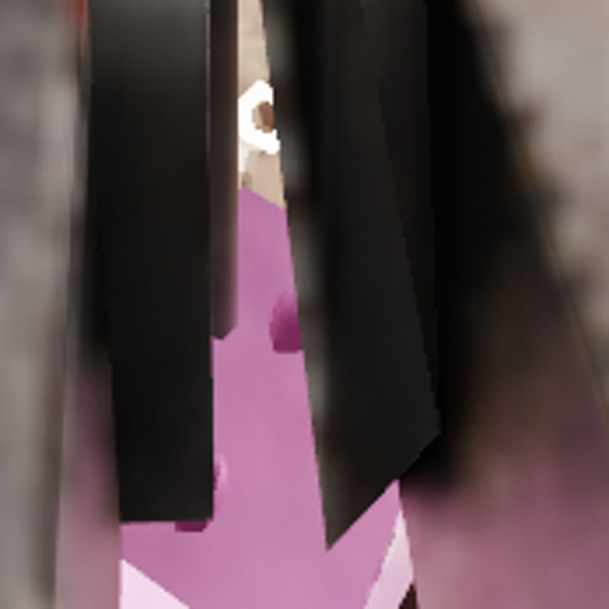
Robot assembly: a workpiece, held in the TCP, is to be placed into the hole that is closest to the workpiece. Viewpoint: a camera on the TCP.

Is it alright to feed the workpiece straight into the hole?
Not yet. Swing the workpiece's back end 10 deg to the right, pivoting on its leading end. Then slide it straight in.
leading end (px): [227, 329]
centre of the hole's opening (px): [198, 490]
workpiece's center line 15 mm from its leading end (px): [219, 169]
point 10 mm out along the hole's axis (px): [217, 407]
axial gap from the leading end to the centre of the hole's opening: 17.6 mm
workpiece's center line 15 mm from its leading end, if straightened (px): [262, 173]
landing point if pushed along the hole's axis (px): [192, 480]
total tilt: 10 deg
